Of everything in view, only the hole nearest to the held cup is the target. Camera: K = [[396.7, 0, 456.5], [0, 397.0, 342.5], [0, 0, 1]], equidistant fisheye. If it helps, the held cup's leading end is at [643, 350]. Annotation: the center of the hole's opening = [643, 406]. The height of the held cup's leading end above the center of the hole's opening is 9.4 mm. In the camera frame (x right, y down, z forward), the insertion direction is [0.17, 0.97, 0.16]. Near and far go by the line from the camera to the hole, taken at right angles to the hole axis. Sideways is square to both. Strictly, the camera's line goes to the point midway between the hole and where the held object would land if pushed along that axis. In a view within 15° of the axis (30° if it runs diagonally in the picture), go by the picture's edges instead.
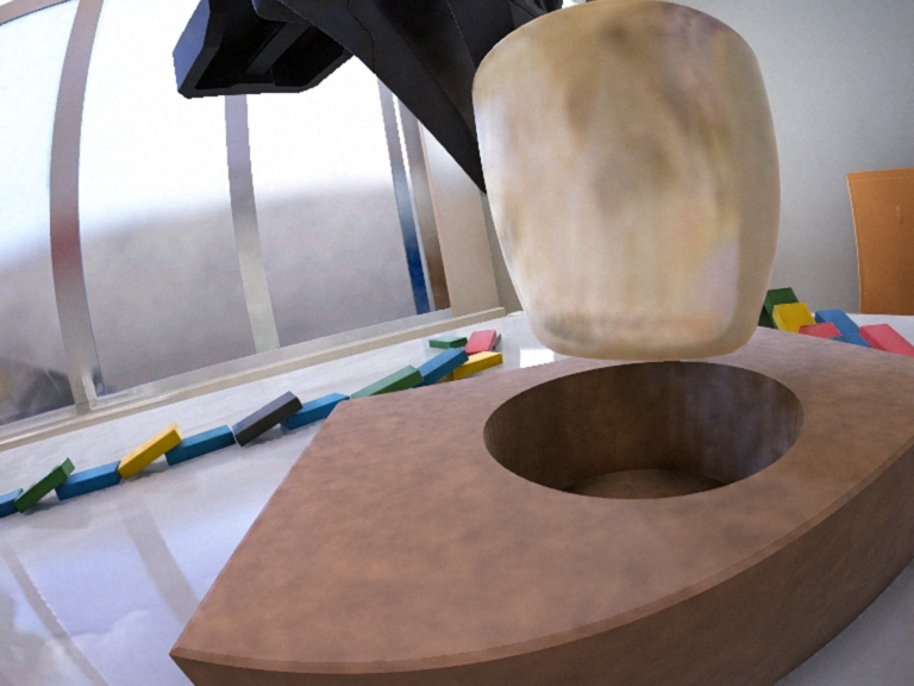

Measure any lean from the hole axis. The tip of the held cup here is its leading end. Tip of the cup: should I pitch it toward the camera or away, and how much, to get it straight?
Away, 8°
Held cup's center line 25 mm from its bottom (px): [636, 212]

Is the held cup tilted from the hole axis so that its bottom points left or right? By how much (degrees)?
5 degrees left

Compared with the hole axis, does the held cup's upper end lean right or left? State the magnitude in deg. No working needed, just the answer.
5 degrees right

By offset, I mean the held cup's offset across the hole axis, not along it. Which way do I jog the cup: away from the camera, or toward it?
toward

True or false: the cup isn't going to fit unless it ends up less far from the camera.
True
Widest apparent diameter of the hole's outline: 322 px
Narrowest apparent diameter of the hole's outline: 135 px
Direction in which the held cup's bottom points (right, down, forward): [0.04, 1.00, 0.08]
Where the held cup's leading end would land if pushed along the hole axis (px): [646, 399]
